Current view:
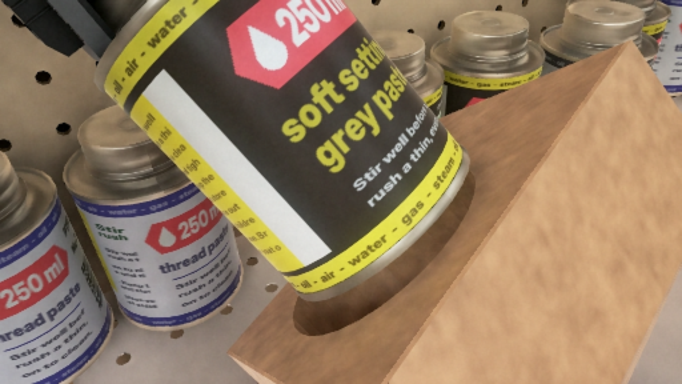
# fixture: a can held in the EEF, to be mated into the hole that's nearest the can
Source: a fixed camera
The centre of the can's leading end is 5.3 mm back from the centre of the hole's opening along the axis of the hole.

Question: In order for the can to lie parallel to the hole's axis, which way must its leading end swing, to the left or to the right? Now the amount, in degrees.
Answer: Right, 1°
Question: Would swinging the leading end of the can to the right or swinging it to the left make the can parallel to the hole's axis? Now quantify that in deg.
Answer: Right, 1°
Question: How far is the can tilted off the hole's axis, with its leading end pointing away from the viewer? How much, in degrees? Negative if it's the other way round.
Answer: 0
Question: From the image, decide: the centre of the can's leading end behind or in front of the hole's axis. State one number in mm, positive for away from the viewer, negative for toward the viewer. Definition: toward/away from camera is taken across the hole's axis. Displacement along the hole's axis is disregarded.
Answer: +0.9
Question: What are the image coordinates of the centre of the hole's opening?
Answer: (378, 244)
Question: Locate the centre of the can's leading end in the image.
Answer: (379, 219)
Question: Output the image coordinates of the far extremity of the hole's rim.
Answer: (358, 219)
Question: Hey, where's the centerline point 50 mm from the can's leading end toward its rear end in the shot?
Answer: (267, 92)
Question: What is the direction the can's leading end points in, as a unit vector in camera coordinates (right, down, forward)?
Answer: [0.65, 0.73, 0.21]
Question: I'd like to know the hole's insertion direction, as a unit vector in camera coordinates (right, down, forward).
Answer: [0.65, 0.72, 0.22]
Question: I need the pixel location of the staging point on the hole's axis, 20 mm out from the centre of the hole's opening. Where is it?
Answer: (335, 196)
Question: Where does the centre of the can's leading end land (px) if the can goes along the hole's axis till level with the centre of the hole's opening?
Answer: (390, 232)
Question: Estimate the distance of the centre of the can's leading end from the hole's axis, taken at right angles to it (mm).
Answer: 5.2 mm
